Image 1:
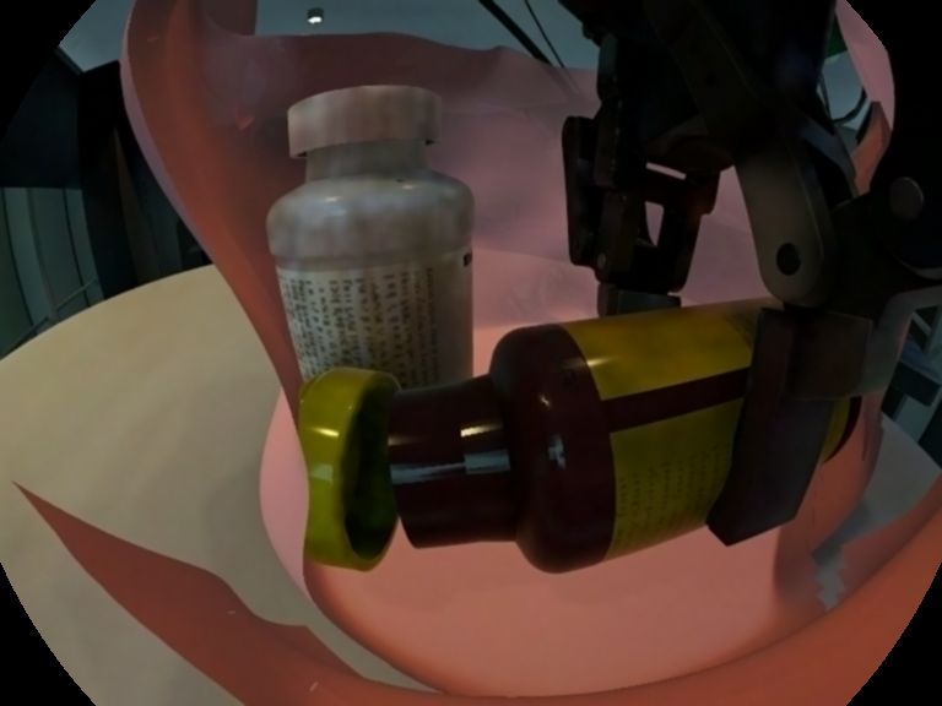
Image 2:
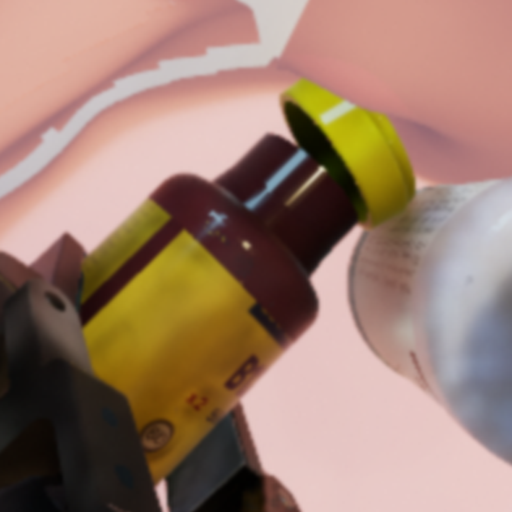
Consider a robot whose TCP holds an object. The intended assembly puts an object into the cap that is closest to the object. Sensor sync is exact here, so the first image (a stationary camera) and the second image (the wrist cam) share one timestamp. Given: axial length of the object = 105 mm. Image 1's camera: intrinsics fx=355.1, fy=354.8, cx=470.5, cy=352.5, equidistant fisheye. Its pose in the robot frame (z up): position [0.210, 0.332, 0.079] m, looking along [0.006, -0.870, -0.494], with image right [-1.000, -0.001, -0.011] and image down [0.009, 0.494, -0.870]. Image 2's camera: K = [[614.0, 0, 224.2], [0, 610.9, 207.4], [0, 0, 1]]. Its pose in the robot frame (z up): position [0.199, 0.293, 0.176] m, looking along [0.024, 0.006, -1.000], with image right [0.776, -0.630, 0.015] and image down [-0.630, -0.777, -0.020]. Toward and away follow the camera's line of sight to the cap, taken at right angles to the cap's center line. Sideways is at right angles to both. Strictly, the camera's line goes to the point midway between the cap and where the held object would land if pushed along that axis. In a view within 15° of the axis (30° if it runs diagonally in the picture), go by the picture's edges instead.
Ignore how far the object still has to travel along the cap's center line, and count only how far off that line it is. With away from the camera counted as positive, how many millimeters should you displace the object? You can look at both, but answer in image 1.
-1 mm

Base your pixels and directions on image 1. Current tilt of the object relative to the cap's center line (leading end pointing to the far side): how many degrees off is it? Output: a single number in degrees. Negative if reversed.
-3.1

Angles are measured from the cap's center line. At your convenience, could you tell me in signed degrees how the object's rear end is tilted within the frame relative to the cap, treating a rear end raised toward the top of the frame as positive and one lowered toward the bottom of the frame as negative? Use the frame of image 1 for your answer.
+12.7°
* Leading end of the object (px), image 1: (409, 470)
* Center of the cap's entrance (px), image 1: (381, 472)
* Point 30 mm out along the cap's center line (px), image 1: (537, 485)
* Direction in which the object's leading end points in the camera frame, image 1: [-0.99, 0.14, -0.03]
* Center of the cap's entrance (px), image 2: (324, 162)
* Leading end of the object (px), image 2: (309, 180)
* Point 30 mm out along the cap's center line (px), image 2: (220, 229)
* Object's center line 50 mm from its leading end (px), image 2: (161, 328)
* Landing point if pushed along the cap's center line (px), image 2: (327, 168)
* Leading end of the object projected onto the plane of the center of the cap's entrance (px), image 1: (384, 466)

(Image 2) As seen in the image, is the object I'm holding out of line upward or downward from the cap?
downward

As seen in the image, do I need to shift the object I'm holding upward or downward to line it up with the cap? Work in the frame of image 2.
upward
